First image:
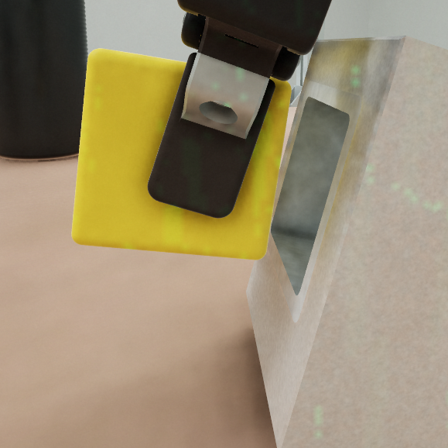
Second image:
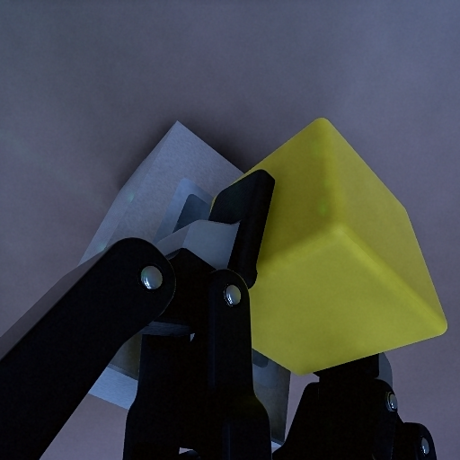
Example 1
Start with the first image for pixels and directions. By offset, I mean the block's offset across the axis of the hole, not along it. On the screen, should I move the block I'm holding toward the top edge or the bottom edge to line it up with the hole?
bottom
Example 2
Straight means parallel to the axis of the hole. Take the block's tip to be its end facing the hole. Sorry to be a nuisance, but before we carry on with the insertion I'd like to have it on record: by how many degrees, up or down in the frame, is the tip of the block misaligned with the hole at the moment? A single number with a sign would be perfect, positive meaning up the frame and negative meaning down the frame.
+5°
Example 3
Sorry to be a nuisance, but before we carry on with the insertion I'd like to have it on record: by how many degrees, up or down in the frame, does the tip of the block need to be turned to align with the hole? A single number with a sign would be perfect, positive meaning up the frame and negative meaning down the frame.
-5°
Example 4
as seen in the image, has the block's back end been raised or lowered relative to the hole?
it's been lowered.
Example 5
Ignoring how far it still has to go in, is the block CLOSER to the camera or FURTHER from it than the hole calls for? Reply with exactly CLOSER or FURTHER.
FURTHER
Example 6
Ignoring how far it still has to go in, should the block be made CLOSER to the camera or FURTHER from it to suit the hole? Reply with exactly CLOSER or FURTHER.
CLOSER
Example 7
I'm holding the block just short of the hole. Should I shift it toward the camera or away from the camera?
I should shift it toward the camera.
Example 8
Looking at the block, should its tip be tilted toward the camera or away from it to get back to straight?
away
